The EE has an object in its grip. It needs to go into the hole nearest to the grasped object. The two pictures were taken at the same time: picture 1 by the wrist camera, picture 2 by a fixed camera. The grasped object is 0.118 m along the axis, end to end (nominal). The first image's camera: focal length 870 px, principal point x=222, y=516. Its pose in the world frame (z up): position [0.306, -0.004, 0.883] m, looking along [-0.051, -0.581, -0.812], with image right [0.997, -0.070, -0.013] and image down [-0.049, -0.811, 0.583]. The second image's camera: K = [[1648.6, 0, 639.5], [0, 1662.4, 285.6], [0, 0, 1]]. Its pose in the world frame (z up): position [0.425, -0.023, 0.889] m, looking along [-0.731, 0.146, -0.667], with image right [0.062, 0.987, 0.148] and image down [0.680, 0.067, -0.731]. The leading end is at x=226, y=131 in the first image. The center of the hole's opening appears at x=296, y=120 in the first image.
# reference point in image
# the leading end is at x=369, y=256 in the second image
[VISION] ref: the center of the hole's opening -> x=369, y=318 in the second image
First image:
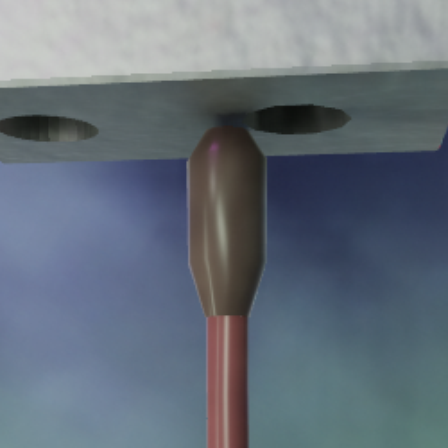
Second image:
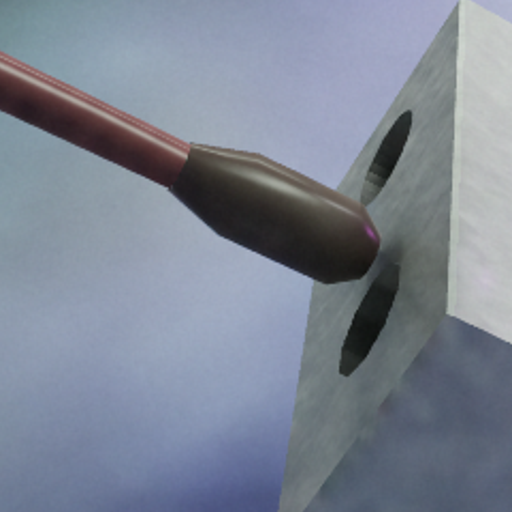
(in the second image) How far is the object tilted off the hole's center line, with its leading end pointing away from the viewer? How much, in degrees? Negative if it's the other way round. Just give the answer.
0

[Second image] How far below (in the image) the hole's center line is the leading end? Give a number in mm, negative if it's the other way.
-5

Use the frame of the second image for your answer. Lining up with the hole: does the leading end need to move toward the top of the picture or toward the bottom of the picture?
down

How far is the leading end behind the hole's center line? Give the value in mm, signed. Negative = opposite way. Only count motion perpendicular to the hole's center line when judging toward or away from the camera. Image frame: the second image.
6

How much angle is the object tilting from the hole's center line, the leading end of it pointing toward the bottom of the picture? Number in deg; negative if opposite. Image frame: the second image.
0

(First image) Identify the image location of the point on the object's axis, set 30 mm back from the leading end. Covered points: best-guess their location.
x=227, y=404

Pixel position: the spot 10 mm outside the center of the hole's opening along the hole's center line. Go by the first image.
x=294, y=214

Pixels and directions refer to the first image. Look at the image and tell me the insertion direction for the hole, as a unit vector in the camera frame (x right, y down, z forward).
[0.00, -0.98, -0.18]

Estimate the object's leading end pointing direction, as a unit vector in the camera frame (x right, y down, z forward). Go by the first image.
[-0.01, -0.98, -0.17]

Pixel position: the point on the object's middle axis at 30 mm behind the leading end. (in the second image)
x=77, y=118

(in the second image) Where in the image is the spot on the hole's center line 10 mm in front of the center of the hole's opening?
x=273, y=274

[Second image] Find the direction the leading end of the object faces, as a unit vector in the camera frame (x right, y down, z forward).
[0.83, 0.41, 0.38]

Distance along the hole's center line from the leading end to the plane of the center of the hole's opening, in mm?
1 mm

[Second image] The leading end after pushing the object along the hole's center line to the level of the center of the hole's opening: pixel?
x=380, y=262

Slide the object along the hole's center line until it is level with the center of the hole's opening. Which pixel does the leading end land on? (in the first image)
x=226, y=119
